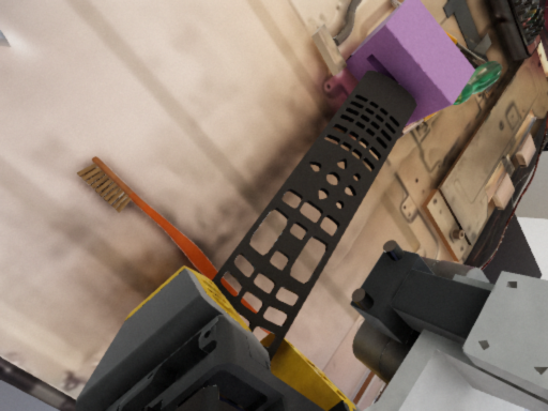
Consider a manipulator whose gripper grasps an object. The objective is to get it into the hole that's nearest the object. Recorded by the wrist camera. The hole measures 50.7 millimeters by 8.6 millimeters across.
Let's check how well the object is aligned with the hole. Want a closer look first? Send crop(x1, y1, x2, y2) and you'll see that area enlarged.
crop(240, 0, 490, 250)
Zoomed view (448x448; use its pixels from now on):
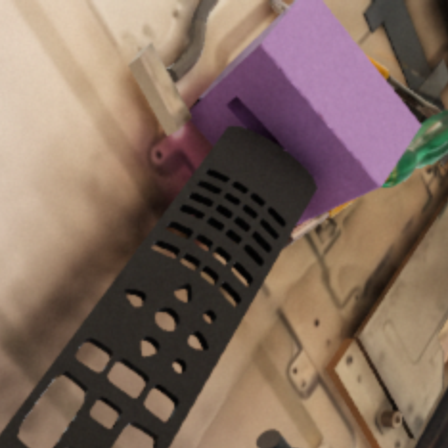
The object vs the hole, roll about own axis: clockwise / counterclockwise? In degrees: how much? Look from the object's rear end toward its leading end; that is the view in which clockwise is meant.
counterclockwise, 14.5°
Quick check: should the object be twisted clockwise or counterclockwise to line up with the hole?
clockwise
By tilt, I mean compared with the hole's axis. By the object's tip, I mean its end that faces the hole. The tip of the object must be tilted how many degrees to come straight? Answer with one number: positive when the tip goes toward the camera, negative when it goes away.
+7.1°
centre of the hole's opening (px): (267, 141)
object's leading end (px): (275, 151)
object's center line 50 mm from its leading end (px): (231, 218)
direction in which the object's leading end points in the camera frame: [0.53, -0.73, 0.42]
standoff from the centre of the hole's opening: 0.0032 m
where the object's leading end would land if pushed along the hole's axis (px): (278, 147)
